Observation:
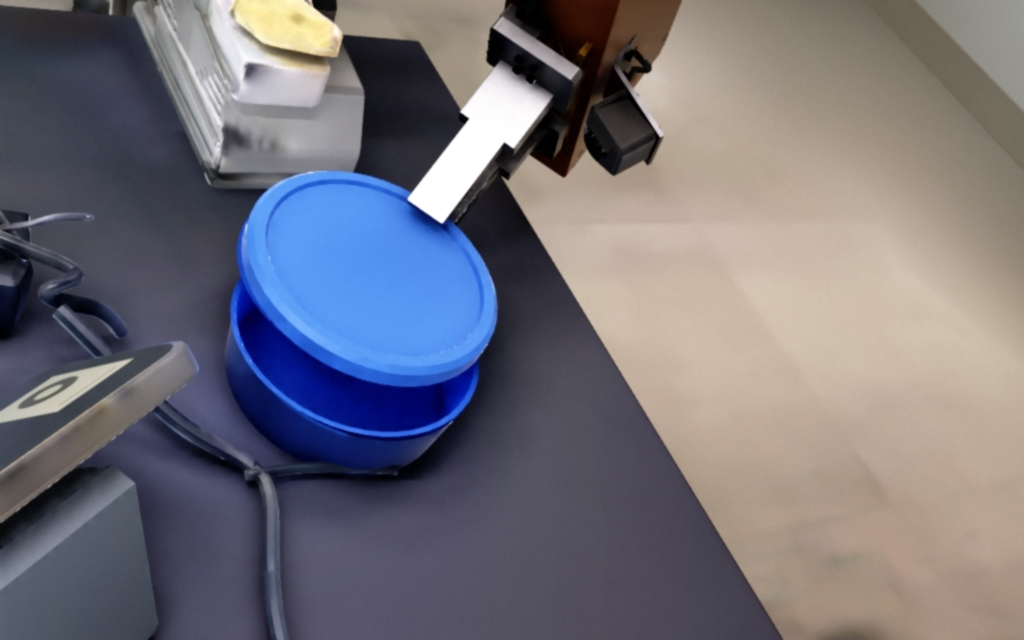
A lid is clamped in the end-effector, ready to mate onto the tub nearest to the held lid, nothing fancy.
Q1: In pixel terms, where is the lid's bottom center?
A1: (369, 279)

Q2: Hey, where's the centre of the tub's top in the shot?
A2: (358, 333)

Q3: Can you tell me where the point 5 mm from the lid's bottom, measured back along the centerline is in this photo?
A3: (374, 269)

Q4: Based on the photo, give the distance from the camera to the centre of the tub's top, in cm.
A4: 43.4 cm

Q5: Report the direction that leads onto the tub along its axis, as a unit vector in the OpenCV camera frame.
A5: [-0.39, 0.67, 0.63]

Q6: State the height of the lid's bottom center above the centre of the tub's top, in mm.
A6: 7 mm

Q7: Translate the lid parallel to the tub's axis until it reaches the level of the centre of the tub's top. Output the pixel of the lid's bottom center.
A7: (363, 293)

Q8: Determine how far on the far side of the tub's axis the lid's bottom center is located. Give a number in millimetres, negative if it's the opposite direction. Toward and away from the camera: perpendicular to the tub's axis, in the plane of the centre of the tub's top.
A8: 20

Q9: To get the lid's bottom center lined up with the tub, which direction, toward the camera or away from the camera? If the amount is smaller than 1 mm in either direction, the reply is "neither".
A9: Toward

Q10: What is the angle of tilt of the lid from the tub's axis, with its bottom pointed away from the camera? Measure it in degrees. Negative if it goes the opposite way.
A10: 0
